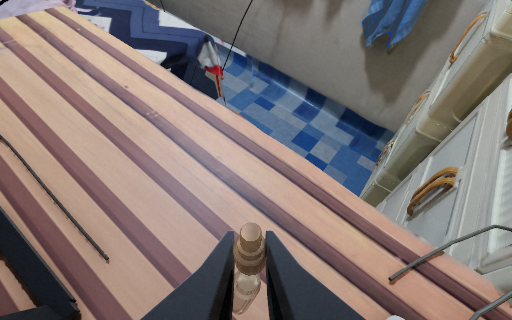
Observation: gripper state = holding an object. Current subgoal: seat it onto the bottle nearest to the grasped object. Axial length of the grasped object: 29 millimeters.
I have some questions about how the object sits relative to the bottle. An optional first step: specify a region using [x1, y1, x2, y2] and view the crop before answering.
[210, 210, 310, 310]
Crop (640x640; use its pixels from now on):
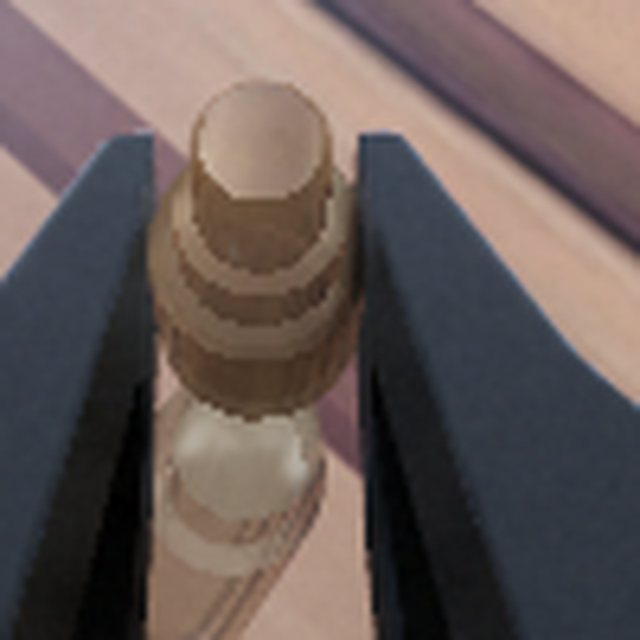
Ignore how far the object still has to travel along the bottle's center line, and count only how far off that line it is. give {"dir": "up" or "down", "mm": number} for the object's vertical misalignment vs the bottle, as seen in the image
{"dir": "up", "mm": 6.7}
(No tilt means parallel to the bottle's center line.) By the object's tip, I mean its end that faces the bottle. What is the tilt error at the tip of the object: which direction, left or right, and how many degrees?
Right, 5.1°
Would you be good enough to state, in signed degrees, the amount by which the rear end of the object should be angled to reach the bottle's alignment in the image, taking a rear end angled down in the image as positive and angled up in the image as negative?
+1.5°
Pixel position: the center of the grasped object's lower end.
(259, 311)
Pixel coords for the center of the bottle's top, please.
(246, 435)
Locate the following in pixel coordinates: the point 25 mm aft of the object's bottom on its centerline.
(260, 169)
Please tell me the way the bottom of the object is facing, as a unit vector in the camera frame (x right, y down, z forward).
[-0.02, 0.62, 0.78]
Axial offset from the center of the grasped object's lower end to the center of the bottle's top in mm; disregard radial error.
Unclear when looking along the axis: roughly 3 to 16 mm. A look from the side would help.
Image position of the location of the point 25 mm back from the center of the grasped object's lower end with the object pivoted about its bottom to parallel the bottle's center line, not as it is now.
(299, 181)
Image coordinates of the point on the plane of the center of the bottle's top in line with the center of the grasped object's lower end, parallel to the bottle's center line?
(252, 335)
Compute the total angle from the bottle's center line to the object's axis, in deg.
5.4°
